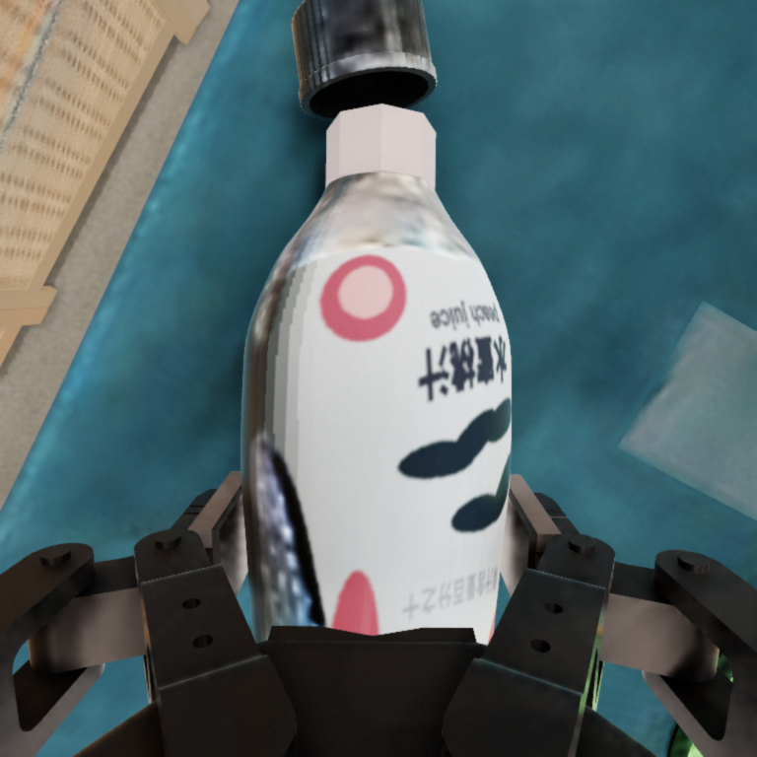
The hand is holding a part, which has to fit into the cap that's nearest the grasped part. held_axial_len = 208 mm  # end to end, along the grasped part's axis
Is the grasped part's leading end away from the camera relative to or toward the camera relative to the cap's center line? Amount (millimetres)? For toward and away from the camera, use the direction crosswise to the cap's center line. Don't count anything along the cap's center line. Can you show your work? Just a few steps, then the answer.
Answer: Leading end at (381, 131), cap at (368, 97)
Gap along the axis ≈ 6.2 mm
Pushed straight in, it lands at (377, 106)
Its miss has a component of 10.1 px away from the camera
Scale that way ≈ 1.42 px/mm
Offset = 10.1 / 1.42 = 7.1 mm
Final answer: Away, 7.1 mm
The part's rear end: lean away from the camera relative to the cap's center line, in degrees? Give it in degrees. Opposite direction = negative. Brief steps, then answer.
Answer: If it were straight, the part would be seen about 74° from end-on
It's seen about 66° from end-on
Its rear end leans 74 - 66 = 8° toward the camera, so its leading end points away from the camera
Final answer: -8
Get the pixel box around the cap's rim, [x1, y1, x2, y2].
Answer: [309, 70, 428, 119]
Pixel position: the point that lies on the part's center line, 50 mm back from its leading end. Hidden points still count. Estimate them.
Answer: (378, 324)
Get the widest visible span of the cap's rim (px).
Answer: 121 px
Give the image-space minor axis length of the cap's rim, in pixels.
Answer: 44 px
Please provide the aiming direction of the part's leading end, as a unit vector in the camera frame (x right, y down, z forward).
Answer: [0.01, -1.00, 0.00]
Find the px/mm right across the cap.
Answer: 4.1
